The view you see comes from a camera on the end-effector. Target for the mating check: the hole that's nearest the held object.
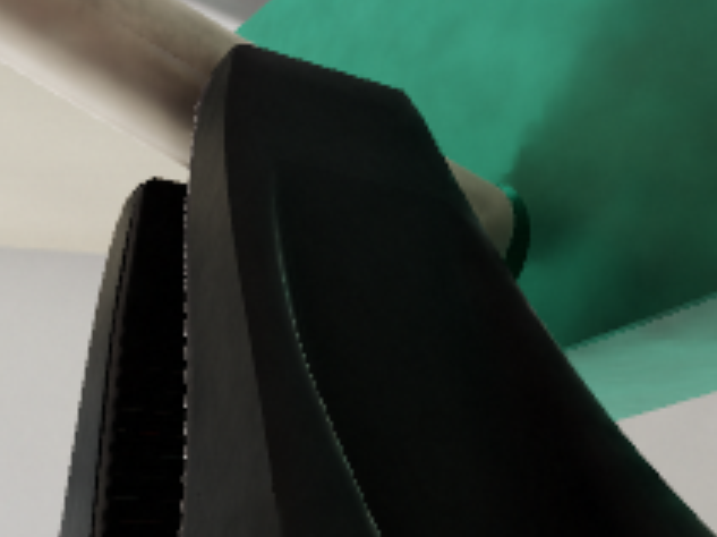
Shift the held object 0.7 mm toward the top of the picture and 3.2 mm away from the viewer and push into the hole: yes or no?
No. Tilt the held object's rear end 11° toward the bottom of the picture and 12° toward the viewer, pivoting on its leading end. Then make that move, and push it straight in.
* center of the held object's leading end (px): (483, 253)
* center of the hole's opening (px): (484, 247)
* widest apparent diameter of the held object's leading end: 122 px
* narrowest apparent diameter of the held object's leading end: 54 px
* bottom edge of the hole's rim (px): (466, 309)
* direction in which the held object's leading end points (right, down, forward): [0.81, 0.51, 0.30]
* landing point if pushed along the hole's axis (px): (499, 257)
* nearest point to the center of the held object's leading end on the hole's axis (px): (468, 242)
